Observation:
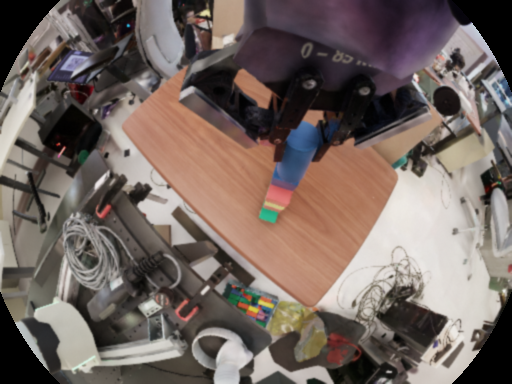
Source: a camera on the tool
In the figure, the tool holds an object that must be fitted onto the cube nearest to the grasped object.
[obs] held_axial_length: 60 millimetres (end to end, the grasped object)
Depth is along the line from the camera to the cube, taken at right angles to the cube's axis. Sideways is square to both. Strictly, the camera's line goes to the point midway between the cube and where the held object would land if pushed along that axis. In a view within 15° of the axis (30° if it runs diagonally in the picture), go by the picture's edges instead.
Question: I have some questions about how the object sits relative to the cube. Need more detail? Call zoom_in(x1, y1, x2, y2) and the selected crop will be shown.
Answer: zoom_in(220, 110, 330, 220)
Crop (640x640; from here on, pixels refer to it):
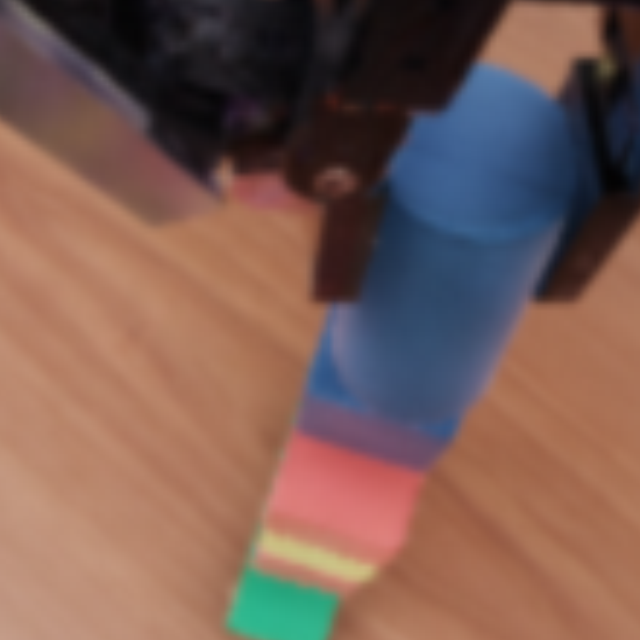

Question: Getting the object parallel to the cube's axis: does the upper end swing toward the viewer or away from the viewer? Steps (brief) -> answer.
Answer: If it were straight, the object would be seen about 22° from end-on
It's seen about 28° from end-on
Its upper end leans 28 - 22 = 6° away from the viewer, so its lower end points toward the viewer
Answer: toward

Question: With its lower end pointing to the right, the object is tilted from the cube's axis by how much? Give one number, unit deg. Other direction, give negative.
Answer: 4

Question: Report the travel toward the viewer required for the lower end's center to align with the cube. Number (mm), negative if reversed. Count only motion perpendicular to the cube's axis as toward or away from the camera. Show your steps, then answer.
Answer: Lower end at (414, 349), cube at (402, 343)
Gap along the axis ≈ 7.8 mm
Pushed straight on, it lands at (407, 363)
Its miss has a component of 15.3 px toward the viewer
Scale that way ≈ 5.0 px/mm
Offset = 15.3 / 5.0 = 3.1 mm
Answer: -3.1
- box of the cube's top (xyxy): [302, 251, 495, 441]
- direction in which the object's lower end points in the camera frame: [0.03, 0.34, 0.94]
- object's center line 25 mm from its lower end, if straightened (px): (441, 298)
